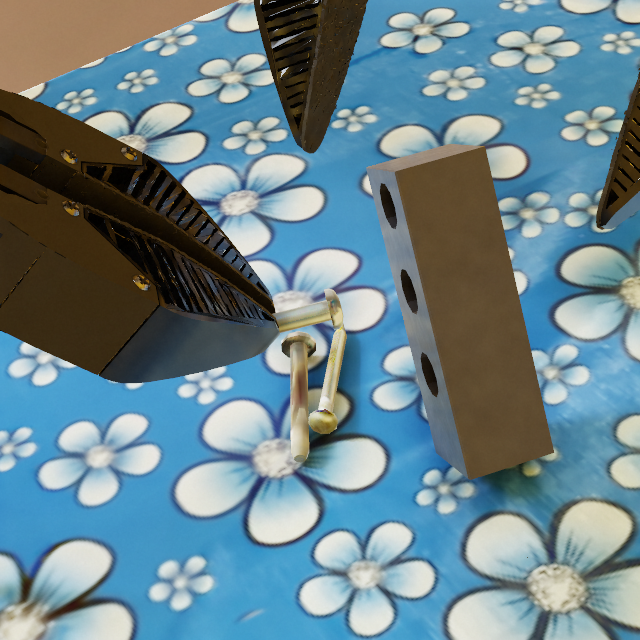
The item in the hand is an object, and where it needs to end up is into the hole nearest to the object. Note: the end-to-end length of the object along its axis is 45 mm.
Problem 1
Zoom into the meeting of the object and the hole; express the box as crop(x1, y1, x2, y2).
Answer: crop(210, 180, 420, 390)
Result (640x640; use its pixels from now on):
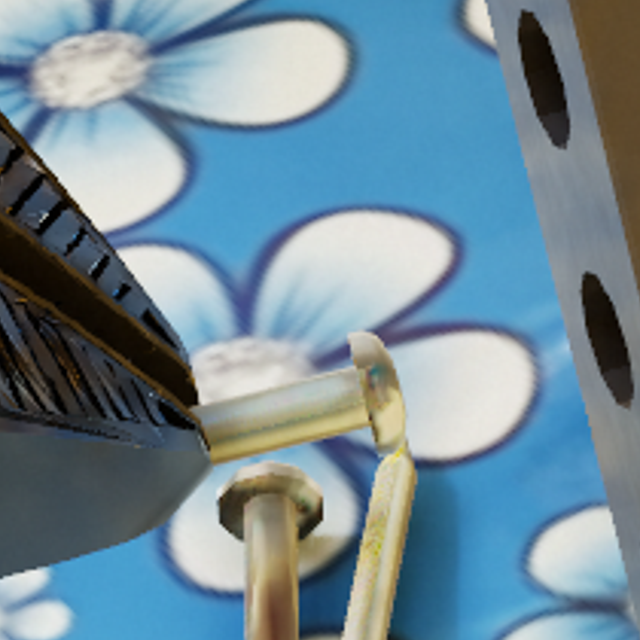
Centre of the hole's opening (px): (607, 340)
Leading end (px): (400, 386)
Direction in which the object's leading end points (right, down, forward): [0.97, -0.25, 0.00]
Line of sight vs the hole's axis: 76°
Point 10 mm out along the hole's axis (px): (504, 370)
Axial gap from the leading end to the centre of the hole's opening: 19.9 mm
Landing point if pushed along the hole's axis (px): (607, 325)
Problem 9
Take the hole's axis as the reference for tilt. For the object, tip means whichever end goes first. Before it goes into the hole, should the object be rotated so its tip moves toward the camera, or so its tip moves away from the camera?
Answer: It should be rotated so its tip moves away from the camera.
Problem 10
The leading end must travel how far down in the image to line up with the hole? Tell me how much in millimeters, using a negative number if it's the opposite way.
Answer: 1.3
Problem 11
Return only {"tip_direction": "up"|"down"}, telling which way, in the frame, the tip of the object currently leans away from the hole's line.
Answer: {"tip_direction": "down"}
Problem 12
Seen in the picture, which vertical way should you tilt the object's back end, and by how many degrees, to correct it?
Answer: Down, 2°
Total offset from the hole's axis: 2.0 mm
